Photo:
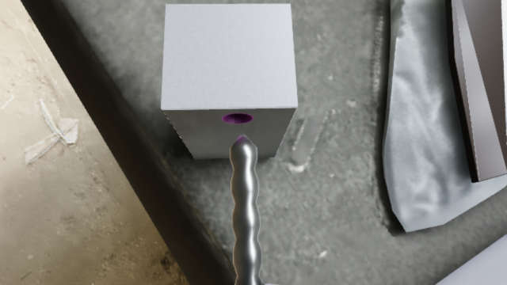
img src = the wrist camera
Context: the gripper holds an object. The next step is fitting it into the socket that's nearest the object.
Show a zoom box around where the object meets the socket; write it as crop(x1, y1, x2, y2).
crop(160, 80, 330, 250)
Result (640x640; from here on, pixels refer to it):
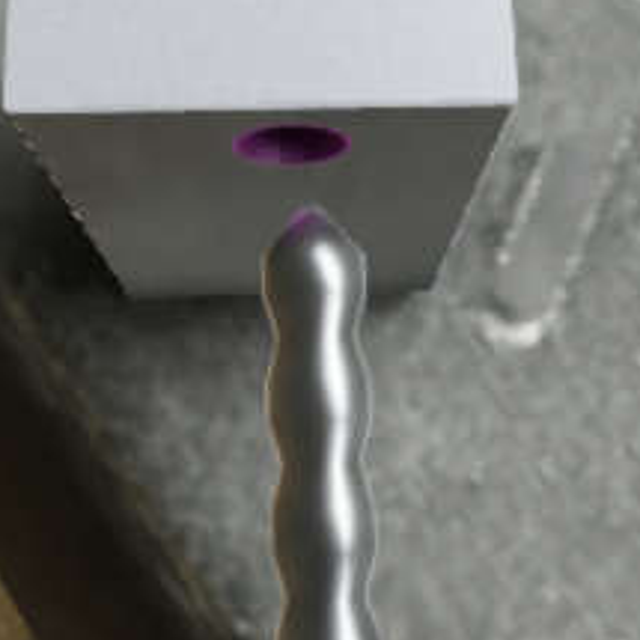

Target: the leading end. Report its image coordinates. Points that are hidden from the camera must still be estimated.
(310, 196)

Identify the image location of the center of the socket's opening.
(292, 145)

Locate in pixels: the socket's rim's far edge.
(293, 163)

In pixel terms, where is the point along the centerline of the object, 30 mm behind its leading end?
(322, 507)

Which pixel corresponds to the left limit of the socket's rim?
(235, 146)

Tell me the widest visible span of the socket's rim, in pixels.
113 px

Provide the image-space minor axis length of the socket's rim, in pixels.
37 px

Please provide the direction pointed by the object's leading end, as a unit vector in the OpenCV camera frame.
[-0.04, -0.98, 0.18]

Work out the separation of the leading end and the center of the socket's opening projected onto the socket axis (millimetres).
7.9 mm

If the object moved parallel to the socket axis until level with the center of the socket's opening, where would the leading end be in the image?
(309, 121)

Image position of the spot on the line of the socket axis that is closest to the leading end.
(293, 216)

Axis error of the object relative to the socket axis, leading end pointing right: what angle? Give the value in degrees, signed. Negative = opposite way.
-0.8

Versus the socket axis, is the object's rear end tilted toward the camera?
no

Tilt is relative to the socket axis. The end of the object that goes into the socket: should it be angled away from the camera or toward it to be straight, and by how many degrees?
Away from the camera, 4.5°

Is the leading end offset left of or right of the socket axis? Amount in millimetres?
right, 1.8 mm

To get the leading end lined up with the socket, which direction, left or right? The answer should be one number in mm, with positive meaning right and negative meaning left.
-1.8

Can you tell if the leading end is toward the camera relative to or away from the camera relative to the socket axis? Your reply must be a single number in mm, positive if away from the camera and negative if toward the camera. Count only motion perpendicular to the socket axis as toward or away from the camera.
-7.2

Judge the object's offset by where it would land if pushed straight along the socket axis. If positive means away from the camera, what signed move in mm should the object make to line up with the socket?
+7.2 mm

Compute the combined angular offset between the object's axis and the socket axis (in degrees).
4.6 degrees
